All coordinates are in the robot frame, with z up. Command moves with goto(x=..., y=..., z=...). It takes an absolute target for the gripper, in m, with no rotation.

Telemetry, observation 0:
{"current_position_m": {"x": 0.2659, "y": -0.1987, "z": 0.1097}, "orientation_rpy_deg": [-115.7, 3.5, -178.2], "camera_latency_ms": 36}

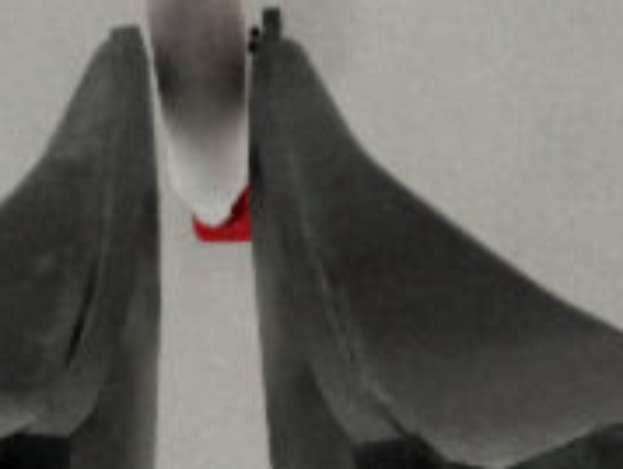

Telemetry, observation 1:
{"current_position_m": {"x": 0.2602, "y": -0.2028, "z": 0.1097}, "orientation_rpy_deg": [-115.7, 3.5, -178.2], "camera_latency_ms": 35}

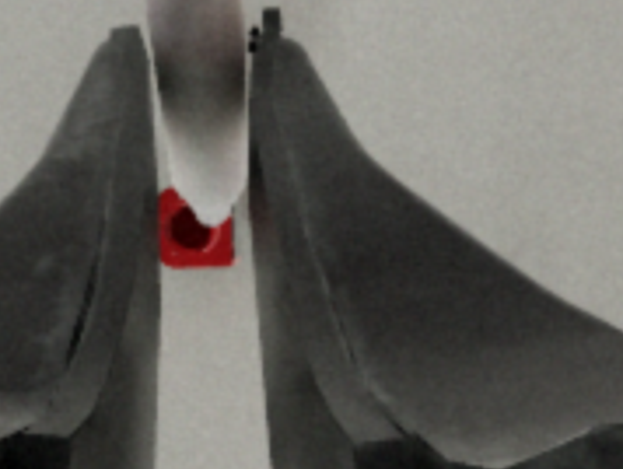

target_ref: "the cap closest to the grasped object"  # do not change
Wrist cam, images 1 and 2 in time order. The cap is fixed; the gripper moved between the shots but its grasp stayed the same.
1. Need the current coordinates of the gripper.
{"x": 0.2602, "y": -0.2028, "z": 0.1097}
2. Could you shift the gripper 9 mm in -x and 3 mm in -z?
goto(x=0.2512, y=-0.2028, z=0.1067)
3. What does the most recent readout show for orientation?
[-115.7, 3.5, -178.2]
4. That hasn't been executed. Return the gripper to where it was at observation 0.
goto(x=0.2659, y=-0.1987, z=0.1097)
